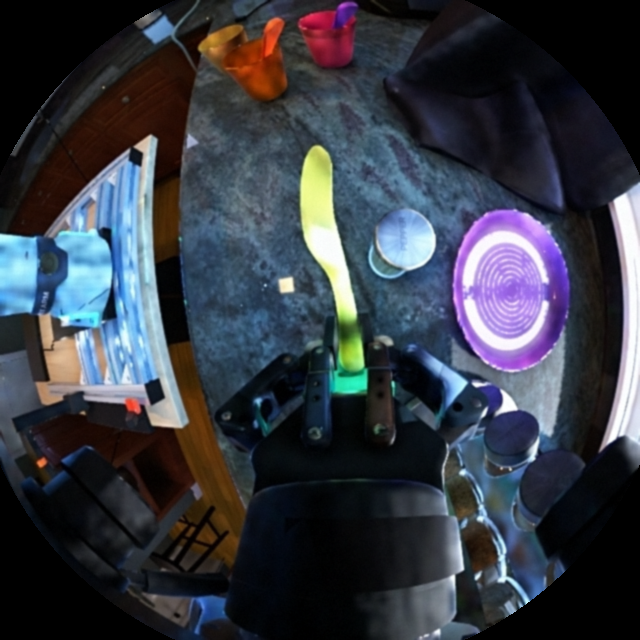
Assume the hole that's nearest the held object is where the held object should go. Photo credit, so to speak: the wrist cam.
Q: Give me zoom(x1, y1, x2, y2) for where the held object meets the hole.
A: zoom(270, 300, 390, 420)
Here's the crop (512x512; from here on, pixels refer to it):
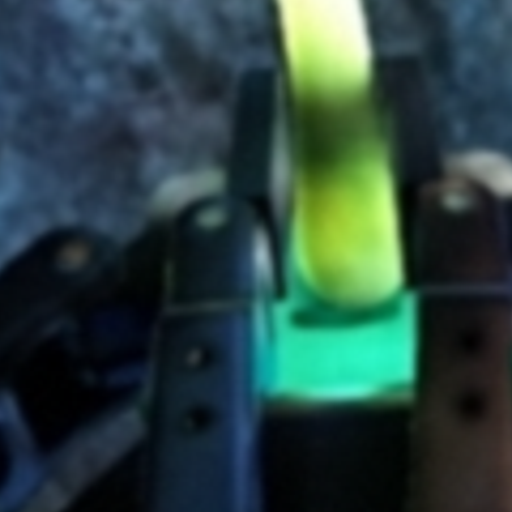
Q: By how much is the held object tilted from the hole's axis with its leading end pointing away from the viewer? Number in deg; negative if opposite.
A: 1
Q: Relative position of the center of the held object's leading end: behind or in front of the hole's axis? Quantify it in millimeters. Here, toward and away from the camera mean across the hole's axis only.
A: Behind, 3.0 mm
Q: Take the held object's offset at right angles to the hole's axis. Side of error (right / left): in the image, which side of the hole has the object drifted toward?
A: Right
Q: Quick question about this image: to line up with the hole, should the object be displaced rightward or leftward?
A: It should be displaced leftward.
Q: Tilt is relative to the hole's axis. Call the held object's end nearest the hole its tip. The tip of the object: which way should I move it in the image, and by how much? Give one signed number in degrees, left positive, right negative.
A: 2°
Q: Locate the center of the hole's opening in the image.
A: (345, 317)
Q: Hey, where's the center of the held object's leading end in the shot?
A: (361, 300)
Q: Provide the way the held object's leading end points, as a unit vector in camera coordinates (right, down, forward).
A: [0.22, 0.79, 0.57]
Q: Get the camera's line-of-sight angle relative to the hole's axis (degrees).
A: 42°
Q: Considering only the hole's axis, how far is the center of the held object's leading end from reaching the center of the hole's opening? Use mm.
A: 1.0 mm
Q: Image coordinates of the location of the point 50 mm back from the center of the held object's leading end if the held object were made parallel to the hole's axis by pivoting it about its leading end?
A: (337, 106)
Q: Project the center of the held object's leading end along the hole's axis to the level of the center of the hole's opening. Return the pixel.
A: (362, 304)
